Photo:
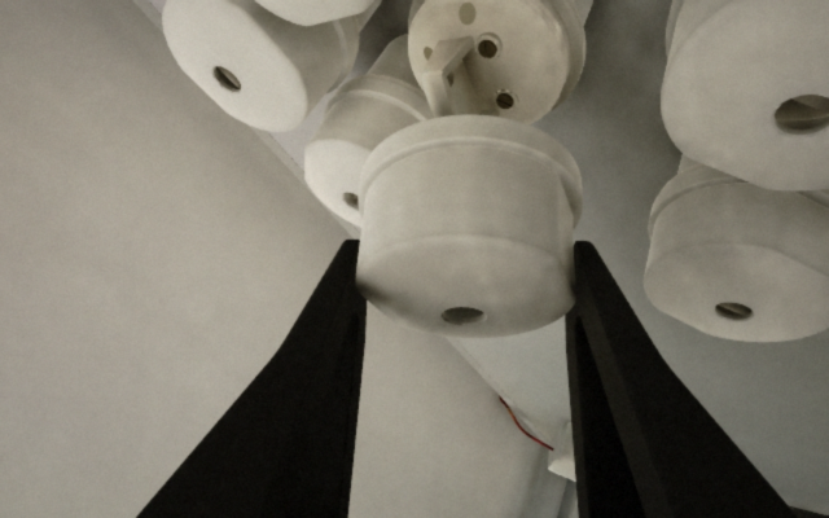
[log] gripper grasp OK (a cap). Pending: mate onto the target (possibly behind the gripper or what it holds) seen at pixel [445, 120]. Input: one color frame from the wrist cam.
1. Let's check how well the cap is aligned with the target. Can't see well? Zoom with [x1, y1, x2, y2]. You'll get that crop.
[240, 30, 620, 410]
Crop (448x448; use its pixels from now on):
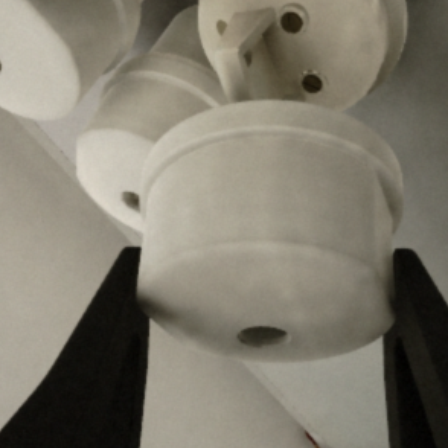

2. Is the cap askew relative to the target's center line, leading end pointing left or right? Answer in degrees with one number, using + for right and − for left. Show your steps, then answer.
Leading end at (268,193)
30 mm back along its center line: (263,331)
If it were straight, that would be at (209,318)
The difference has a component of 53.5 px right
At about 5.71 px/mm, that's 53.5 / 5.71 = 9.4 mm
Its back end leans asin(9.4 / 30) = 18° that way, so its leading end points left
=> -18

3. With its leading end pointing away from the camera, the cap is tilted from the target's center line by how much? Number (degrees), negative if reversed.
5

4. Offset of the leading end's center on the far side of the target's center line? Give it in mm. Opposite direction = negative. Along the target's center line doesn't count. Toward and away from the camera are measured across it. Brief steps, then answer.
Leading end at (268,193), target at (242,106)
Gap along the axis ≈ 16.4 mm
Pushed straight on, it lands at (295,136)
Its miss has a component of 2.0 px away from the camera
Scale that way ≈ 3.31 px/mm
Offset = 2.0 / 3.31 = 0.6 mm
=> 0.6
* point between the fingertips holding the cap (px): (265,264)
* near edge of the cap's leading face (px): (318,103)
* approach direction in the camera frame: [0.40, -0.79, 0.46]
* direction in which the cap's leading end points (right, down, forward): [0.08, -0.86, 0.50]
